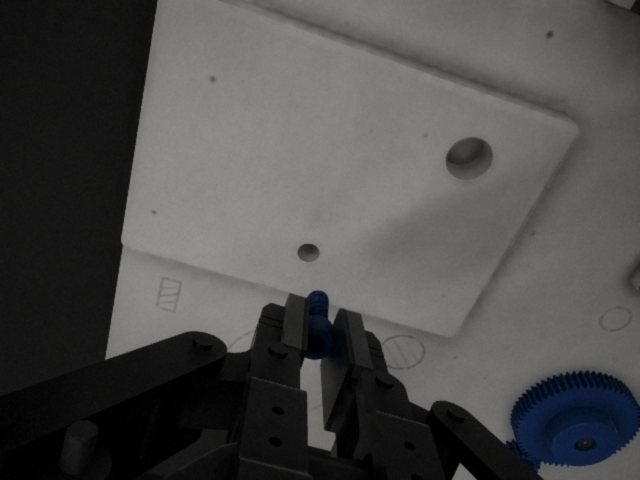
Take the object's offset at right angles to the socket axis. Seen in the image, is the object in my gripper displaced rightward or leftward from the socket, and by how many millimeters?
Rightward, 5.1 mm
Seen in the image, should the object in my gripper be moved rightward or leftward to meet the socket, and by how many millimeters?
Leftward, 5.1 mm
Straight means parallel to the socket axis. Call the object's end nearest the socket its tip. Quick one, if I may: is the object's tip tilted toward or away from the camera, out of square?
Away
